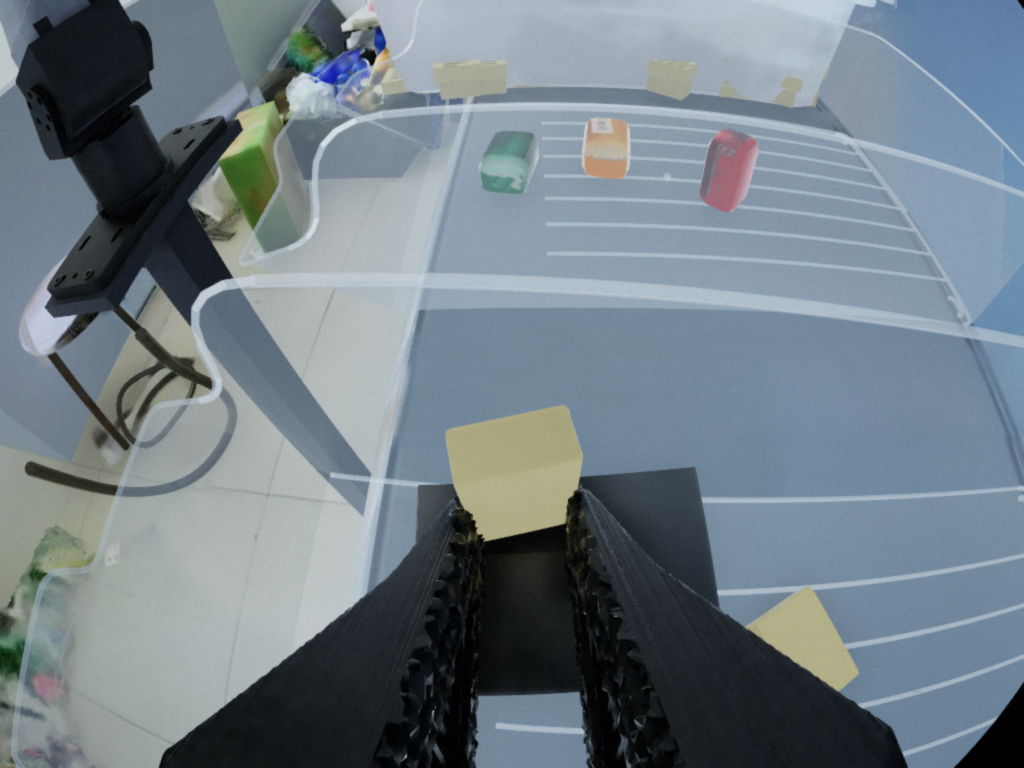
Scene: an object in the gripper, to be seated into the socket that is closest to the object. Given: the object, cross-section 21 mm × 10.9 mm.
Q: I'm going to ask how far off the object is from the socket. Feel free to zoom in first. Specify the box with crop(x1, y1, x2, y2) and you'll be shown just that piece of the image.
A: crop(420, 400, 620, 600)
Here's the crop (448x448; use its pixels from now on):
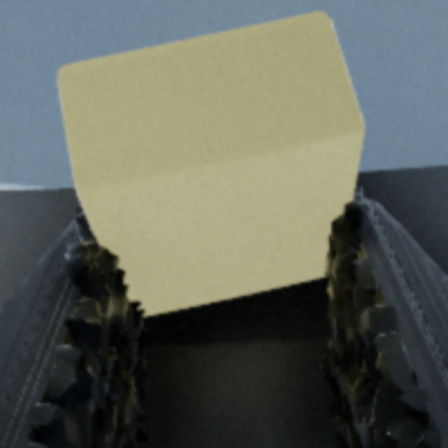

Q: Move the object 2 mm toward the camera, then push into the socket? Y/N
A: No. Roll the object 10° clockwise, as seen from its tail end. Then make that move, and push it straight in.

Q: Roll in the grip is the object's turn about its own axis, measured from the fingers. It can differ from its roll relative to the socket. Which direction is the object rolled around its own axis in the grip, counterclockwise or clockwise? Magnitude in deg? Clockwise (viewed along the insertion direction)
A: counterclockwise, 11°

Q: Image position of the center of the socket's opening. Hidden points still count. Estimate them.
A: (235,280)

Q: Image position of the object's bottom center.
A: (223,248)

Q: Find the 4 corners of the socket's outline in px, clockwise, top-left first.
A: (120,225), (345,212), (356,334), (120,347)

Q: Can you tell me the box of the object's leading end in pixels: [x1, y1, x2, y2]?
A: [107, 174, 343, 323]

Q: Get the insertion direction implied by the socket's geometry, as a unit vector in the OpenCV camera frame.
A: [0.07, 0.55, 0.83]

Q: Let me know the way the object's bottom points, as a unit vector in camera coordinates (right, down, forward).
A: [0.05, 0.56, 0.83]

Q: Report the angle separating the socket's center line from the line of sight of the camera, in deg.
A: 17°

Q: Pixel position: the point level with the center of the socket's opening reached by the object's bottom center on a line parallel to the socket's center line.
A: (226,262)
